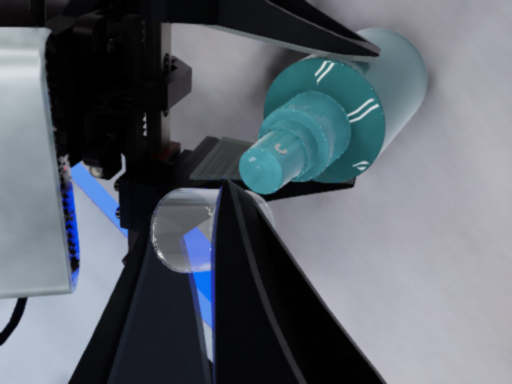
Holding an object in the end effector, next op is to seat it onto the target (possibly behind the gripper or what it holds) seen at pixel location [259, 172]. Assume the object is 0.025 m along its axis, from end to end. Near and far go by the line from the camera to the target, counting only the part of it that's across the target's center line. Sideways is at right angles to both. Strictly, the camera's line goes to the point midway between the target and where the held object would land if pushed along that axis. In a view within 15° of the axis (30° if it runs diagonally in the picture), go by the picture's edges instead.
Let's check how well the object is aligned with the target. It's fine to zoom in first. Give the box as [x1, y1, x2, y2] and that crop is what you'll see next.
[100, 100, 340, 340]
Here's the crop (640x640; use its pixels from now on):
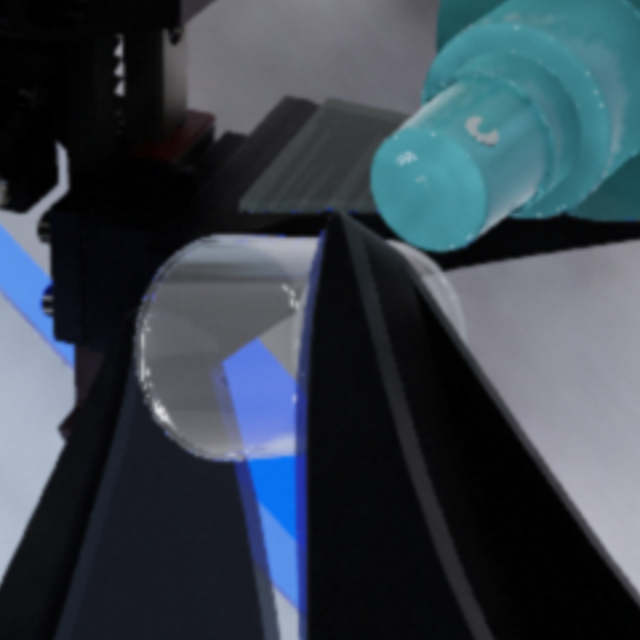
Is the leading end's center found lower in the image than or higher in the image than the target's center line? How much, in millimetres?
8 mm lower
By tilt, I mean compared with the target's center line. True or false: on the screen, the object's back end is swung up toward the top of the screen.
True
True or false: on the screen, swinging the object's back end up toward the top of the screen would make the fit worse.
True
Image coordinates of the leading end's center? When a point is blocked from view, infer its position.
[378, 343]
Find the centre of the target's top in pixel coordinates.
[426, 192]
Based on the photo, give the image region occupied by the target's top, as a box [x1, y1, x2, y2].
[368, 130, 486, 253]
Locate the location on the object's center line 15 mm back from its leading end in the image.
[288, 345]
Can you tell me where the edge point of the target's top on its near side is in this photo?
[467, 154]
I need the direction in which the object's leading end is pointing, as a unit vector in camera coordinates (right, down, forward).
[0.52, 0.04, 0.85]
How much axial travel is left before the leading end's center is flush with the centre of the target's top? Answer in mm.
19 mm
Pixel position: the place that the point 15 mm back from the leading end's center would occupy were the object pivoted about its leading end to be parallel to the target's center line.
[297, 418]
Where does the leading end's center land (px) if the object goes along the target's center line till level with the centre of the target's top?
[460, 265]
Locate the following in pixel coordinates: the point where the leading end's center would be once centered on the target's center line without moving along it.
[338, 264]
